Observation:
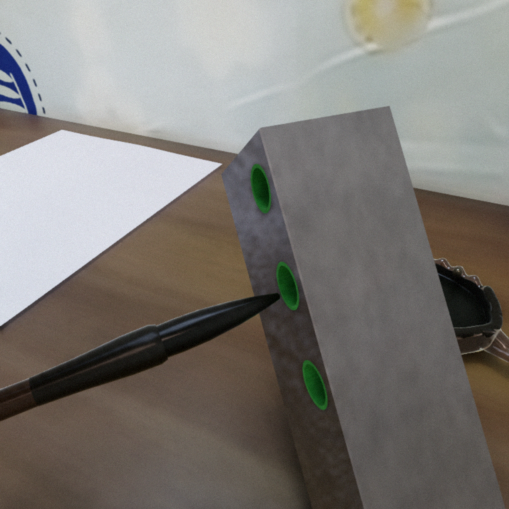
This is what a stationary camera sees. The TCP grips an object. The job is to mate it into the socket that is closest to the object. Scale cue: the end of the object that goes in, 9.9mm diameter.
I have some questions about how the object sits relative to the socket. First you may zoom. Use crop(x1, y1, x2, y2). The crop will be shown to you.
crop(170, 210, 320, 360)
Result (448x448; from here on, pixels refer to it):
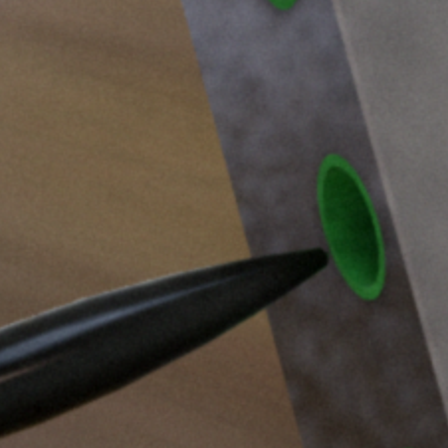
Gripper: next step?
Swing the object's rear end 5° toward the top of the picture and 3° toward the viewer, pivoting on its leading end. Move the object 2 mm toward the top of the picture and 4 mm toward the viewer. Then slide it straight in.
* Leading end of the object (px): (328, 254)
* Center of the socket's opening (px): (349, 227)
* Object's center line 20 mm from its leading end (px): (148, 325)
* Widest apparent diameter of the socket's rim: 126 px
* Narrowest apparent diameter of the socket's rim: 45 px
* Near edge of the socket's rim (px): (372, 220)
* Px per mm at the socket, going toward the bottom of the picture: 10.0
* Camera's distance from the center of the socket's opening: 14.4 cm
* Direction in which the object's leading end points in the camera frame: [0.90, -0.33, 0.28]
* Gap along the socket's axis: 1 mm
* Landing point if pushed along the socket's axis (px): (341, 251)
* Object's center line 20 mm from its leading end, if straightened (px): (145, 309)
